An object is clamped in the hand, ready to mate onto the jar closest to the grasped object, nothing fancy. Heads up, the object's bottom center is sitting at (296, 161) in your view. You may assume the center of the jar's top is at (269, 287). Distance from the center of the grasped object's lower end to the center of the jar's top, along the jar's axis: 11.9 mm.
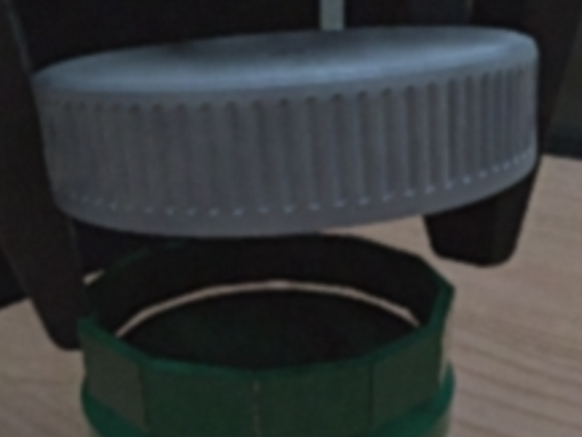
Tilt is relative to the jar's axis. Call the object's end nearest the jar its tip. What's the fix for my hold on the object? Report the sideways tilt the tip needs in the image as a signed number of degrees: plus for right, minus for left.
-4°
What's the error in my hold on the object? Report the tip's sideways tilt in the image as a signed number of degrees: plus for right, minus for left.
4°
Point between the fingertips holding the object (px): (290, 299)
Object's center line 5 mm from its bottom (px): (290, 103)
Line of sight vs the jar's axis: 67°
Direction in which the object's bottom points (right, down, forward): [0.06, 0.90, 0.43]
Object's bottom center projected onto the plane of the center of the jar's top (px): (298, 285)
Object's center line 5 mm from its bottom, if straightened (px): (295, 103)
